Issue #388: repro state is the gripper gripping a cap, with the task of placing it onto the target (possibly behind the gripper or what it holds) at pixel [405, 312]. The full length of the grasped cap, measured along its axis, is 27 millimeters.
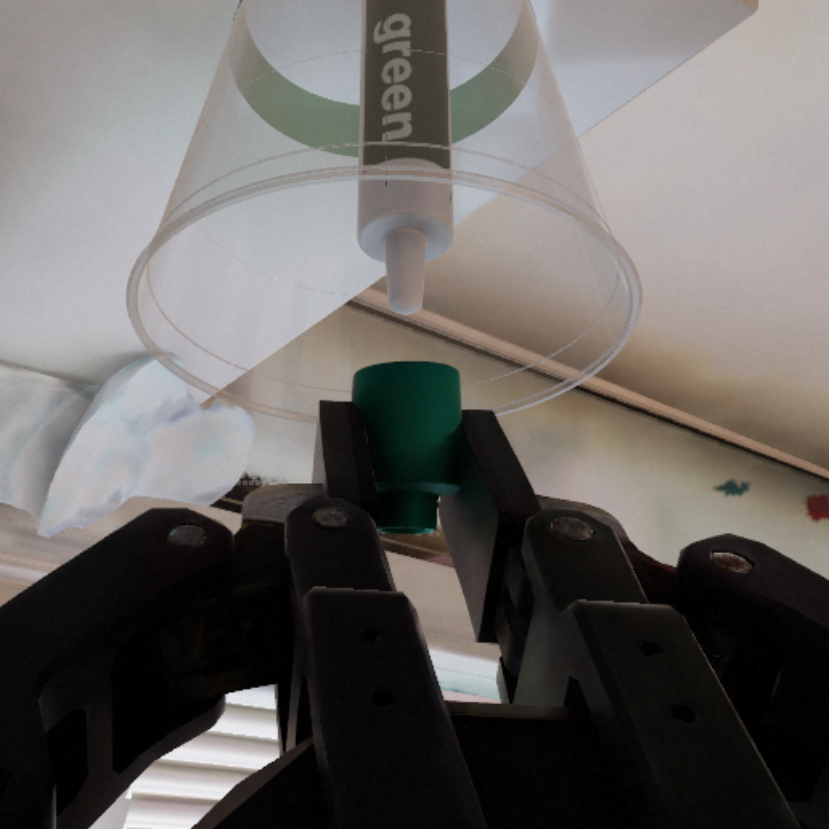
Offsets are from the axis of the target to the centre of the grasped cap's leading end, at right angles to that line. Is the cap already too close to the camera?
Yes
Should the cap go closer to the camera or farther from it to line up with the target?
Farther
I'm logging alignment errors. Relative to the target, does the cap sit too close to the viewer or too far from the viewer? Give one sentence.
It sits too close to the viewer.
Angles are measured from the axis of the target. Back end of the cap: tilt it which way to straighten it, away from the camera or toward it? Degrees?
Toward the camera, 11°
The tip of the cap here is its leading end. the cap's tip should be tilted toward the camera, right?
no
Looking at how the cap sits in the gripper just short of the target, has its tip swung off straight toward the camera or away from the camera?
Its tip has swung 11° toward the camera.
